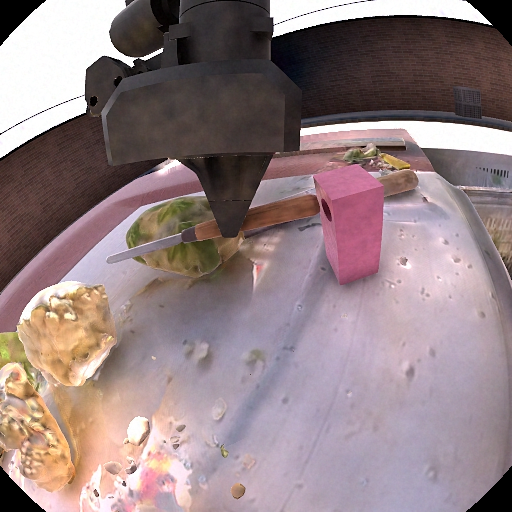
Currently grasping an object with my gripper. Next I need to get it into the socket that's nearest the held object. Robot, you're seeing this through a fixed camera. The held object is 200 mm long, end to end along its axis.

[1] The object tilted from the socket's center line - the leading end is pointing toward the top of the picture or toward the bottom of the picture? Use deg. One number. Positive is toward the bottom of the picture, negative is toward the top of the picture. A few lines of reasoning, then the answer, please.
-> Leading end at (318, 203)
50 mm back along its center line: (254, 218)
If it were straight, that would be at (255, 222)
The difference has a component of 5.0 px toward the top of the picture
At about 1.31 px/mm, that's 5.0 / 1.31 = 3.8 mm
Its back end leans asin(3.8 / 50) = 4° that way, so its leading end points toward the bottom of the picture
So: +4

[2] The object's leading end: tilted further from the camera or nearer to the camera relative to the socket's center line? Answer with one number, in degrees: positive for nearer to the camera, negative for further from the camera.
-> -1
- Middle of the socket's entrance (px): (326, 209)
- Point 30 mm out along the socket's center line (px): (287, 221)
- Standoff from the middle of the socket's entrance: 2.5 mm
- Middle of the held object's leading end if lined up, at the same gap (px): (323, 210)
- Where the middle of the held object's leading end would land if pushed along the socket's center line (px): (321, 202)
